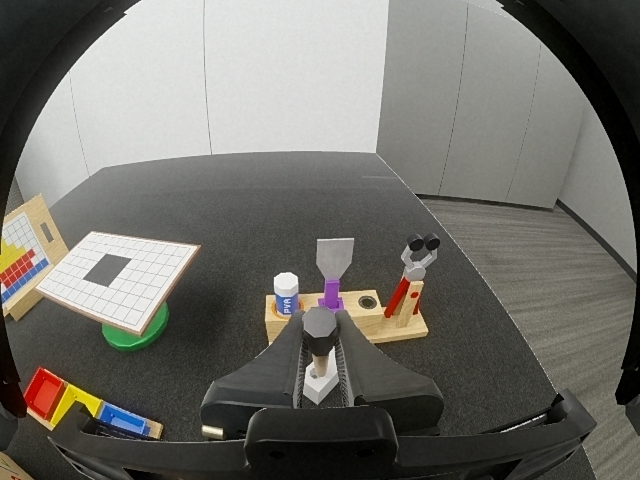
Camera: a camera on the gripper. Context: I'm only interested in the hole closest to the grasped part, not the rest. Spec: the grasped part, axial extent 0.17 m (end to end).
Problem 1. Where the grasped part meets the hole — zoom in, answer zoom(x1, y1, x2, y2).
zoom(270, 310, 370, 410)
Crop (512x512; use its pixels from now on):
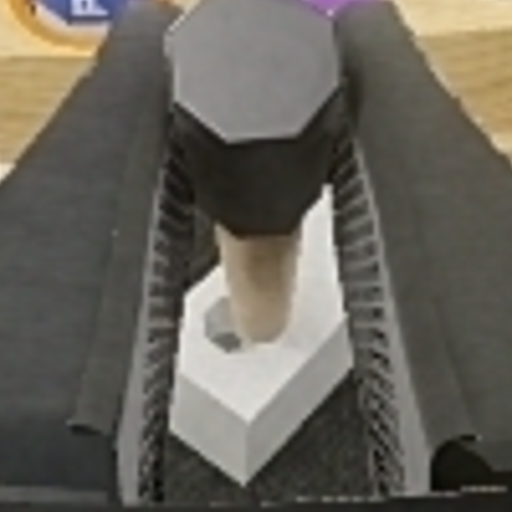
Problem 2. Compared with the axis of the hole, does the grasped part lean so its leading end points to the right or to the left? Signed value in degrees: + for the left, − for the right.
-1
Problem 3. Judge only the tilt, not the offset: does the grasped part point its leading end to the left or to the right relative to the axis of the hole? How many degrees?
right, 1°
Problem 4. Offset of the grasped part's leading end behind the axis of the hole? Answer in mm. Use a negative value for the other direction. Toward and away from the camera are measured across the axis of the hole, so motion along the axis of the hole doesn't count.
-3
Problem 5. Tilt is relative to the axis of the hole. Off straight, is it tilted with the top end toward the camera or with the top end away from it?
Top toward
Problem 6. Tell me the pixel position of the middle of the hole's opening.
(236, 323)
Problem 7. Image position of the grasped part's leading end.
(261, 317)
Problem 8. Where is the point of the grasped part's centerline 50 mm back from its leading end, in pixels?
(260, 281)
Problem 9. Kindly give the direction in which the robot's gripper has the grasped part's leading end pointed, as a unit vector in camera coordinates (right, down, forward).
[0.01, 0.56, 0.83]
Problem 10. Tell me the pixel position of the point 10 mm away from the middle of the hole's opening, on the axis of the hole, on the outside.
(237, 299)
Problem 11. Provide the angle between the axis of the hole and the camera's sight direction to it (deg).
28°
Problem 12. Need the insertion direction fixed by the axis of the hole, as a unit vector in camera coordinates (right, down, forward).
[-0.04, 0.82, 0.57]
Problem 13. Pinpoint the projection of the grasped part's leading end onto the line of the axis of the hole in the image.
(237, 304)
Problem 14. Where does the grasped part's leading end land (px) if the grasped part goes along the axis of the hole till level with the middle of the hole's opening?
(259, 336)
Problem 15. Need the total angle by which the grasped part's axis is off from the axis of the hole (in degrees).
21°
